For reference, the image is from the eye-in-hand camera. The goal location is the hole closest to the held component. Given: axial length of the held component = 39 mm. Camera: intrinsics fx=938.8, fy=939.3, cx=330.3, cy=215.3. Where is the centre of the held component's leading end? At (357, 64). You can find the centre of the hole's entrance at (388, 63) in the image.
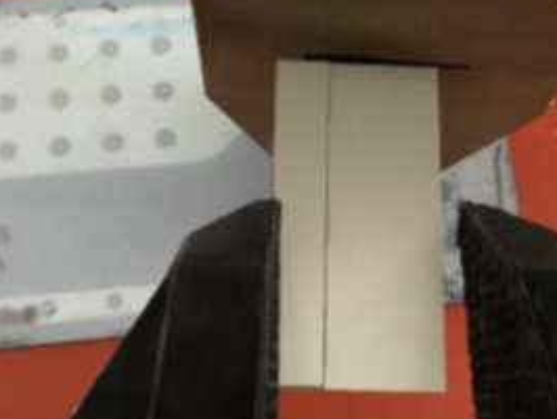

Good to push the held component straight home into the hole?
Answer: Not yet. Shift the held component 3.8 mm to the right and 3.3 mm away from the viewer. Then push it straight in.
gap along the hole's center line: 1.9 mm
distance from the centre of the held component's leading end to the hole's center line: 5.0 mm
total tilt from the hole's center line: 2°
